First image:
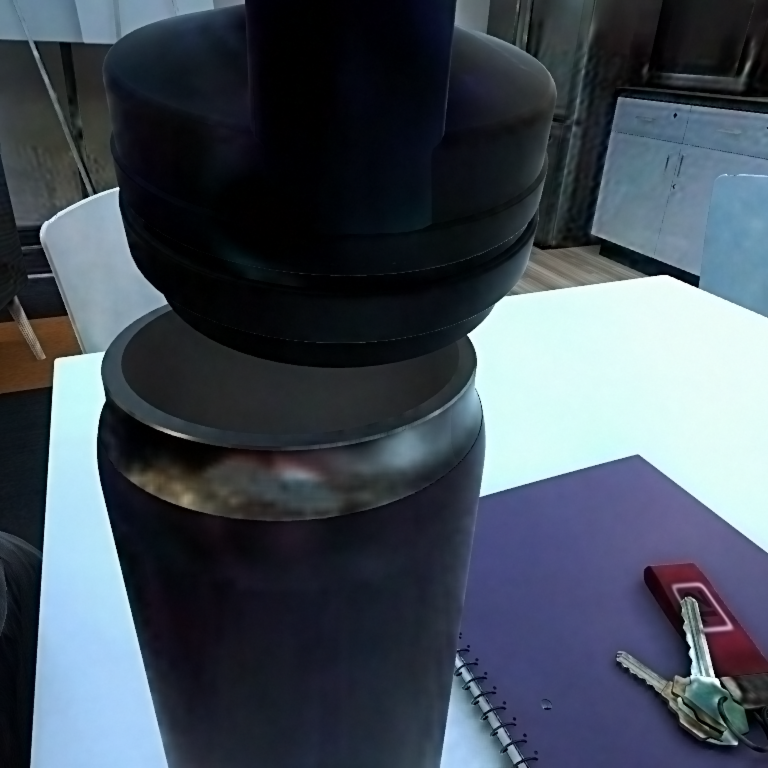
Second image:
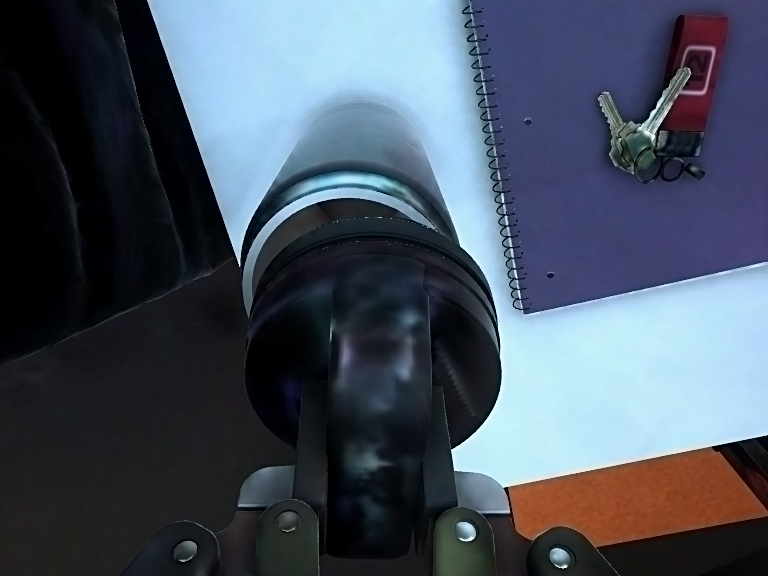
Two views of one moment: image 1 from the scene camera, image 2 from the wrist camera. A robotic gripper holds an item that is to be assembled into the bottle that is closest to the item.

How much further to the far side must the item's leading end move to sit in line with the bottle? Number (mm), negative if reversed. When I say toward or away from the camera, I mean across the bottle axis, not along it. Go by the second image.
3.3

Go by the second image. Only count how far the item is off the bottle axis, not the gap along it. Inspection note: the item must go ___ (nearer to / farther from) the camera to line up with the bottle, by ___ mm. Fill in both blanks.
Farther from, 3.3 mm

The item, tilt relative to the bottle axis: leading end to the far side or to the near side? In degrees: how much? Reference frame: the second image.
13° to the near side

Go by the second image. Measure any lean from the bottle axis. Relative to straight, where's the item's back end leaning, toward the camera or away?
It's leaning away from the camera.
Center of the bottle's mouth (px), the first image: (295, 343)
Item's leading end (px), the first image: (334, 258)
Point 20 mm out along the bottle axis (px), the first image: (292, 252)
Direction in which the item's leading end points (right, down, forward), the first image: [-0.07, 0.74, 0.67]
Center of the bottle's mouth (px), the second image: (350, 292)
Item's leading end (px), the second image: (373, 306)
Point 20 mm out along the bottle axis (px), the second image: (347, 317)
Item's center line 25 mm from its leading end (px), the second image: (373, 357)
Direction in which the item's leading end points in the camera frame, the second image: [-0.01, -0.59, 0.81]
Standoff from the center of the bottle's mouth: 17.7 mm
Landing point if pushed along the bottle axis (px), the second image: (373, 285)
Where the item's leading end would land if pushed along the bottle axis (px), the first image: (334, 335)

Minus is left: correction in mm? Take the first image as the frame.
-8.3 mm

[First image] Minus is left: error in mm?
8.3 mm
